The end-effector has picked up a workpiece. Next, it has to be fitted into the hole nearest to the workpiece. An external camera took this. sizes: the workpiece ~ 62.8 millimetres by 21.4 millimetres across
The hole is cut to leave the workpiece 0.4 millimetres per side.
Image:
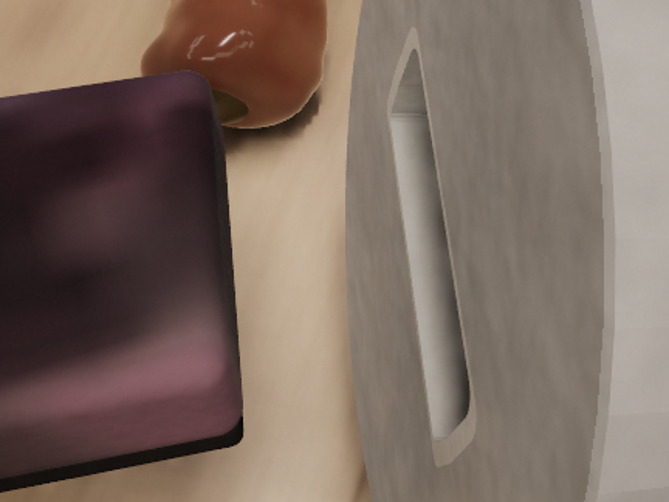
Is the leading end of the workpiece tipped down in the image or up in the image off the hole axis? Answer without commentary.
Up
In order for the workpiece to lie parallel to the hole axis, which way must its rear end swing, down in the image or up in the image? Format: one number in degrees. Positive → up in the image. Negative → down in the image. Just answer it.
9
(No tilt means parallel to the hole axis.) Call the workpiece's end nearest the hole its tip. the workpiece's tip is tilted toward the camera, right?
yes
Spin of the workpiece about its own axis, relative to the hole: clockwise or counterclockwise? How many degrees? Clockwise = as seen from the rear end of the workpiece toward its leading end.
Counterclockwise, 15 degrees
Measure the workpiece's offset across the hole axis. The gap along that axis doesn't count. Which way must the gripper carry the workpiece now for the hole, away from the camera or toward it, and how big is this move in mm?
Toward the camera, 2 mm.
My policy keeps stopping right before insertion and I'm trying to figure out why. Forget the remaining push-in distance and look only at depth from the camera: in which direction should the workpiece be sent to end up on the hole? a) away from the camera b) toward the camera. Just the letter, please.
b
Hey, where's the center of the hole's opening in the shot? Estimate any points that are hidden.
[425, 239]
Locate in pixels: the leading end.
[228, 240]
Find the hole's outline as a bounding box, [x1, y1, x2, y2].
[388, 38, 473, 452]
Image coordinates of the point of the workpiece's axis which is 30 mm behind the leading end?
[26, 275]
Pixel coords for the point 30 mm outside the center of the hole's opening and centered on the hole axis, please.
[234, 242]
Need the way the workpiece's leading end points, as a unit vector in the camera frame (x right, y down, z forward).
[0.98, -0.17, 0.14]
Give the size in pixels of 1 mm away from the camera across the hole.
1.6
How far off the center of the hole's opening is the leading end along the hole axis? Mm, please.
31 mm
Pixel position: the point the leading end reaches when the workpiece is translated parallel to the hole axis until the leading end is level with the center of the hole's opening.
[421, 237]
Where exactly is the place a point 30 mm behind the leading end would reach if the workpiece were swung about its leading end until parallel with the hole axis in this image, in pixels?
[14, 244]
